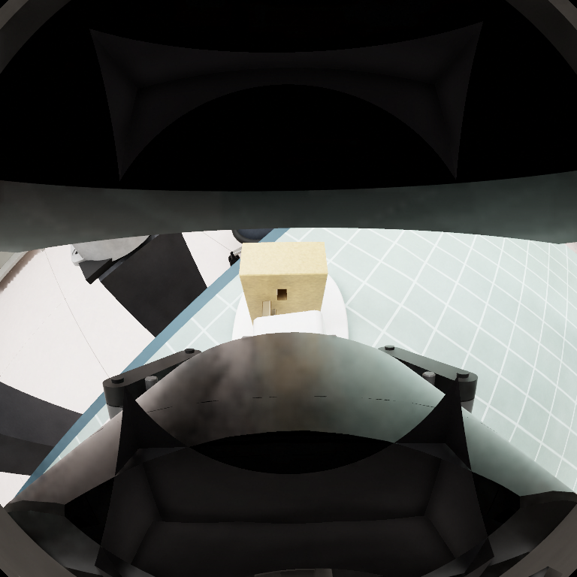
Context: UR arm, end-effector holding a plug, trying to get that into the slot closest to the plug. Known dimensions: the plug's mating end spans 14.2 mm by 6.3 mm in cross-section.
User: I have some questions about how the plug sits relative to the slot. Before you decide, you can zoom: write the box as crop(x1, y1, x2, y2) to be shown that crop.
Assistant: crop(220, 250, 320, 350)
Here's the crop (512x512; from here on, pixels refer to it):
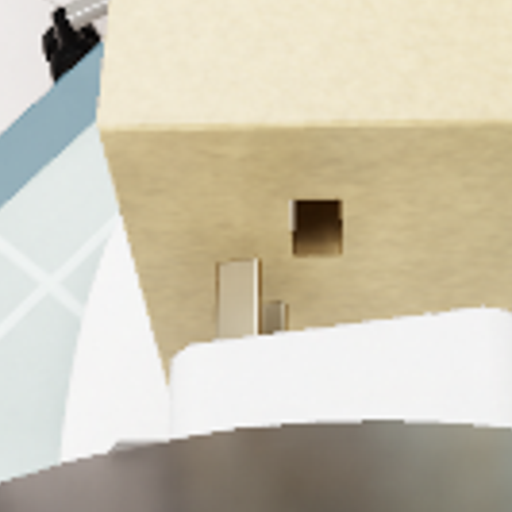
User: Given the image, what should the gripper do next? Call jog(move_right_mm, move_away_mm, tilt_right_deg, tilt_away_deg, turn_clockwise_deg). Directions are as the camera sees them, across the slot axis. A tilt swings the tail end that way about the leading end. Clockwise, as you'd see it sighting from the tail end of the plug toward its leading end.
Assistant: jog(8.8, -8.8, 0, 0, 13)
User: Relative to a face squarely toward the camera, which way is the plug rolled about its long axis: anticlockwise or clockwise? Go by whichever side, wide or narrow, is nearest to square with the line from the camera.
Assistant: anticlockwise
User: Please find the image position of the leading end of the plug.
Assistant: (252, 283)
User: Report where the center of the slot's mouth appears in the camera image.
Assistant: (316, 228)
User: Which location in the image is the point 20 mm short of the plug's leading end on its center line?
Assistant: (250, 412)
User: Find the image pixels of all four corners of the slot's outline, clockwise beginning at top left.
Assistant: (288, 199), (341, 198), (342, 255), (293, 256)
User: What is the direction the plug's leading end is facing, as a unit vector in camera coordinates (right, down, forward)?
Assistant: [-0.02, -0.83, 0.55]
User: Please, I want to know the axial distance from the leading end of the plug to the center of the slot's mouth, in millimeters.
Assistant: 3.7 mm
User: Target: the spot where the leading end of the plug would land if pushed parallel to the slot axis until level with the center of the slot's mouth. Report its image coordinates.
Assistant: (253, 260)
